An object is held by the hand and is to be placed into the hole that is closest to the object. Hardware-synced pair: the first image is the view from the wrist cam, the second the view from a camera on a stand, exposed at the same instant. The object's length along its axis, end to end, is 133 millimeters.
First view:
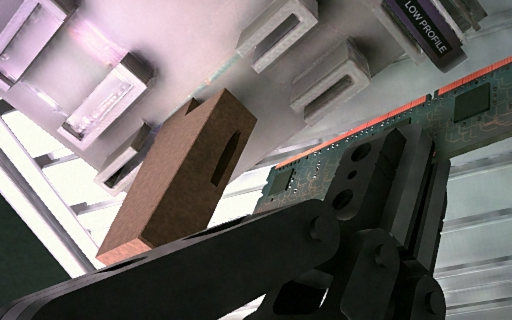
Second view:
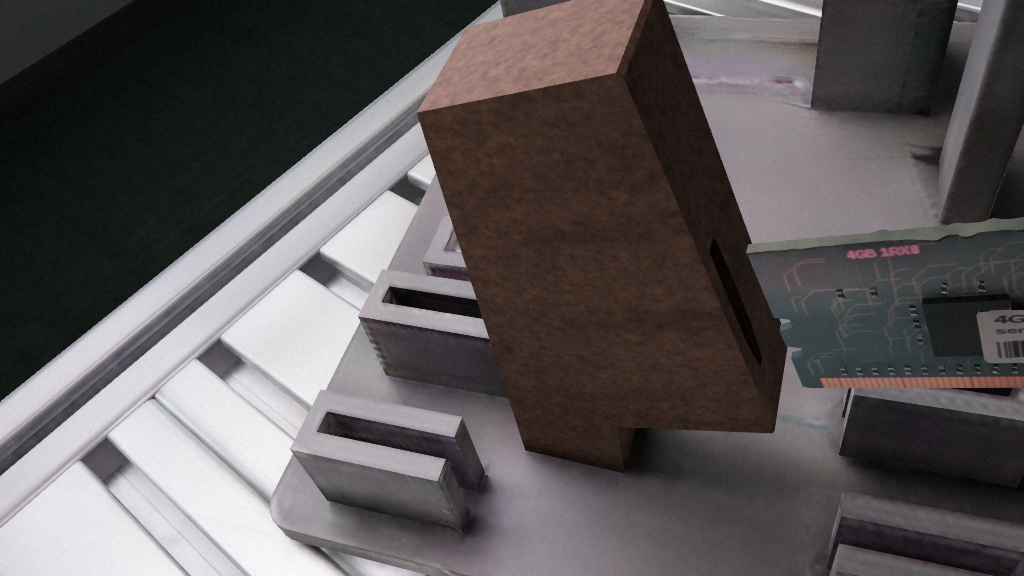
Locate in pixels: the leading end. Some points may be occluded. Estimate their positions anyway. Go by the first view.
(260, 196)
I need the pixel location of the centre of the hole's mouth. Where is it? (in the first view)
(226, 155)
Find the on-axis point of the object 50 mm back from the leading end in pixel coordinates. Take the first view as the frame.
(365, 152)
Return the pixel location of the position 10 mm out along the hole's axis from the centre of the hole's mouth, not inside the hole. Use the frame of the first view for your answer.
(242, 146)
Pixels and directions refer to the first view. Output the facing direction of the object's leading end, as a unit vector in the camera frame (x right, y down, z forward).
[-0.65, 0.33, 0.68]
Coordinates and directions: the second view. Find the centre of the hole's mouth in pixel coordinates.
(738, 306)
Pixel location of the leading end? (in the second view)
(777, 321)
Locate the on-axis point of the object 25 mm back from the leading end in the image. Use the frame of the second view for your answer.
(980, 312)
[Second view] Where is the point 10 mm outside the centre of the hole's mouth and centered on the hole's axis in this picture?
(799, 304)
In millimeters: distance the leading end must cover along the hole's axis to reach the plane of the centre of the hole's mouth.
11.8 mm
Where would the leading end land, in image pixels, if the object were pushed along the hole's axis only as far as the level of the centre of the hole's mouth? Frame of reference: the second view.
(696, 324)
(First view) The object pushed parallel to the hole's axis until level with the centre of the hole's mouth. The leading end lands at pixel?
(241, 204)
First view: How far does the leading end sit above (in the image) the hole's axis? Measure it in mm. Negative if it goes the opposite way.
-20.6
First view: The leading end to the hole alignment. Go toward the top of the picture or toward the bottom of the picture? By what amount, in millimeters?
up, 20.6 mm
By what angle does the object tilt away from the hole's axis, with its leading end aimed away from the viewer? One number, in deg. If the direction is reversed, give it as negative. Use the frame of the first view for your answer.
1.5
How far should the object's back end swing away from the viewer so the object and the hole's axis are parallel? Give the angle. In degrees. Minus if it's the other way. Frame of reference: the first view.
1.5
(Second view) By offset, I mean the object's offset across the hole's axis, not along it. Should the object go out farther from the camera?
Yes
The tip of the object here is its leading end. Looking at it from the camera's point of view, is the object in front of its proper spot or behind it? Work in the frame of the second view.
front
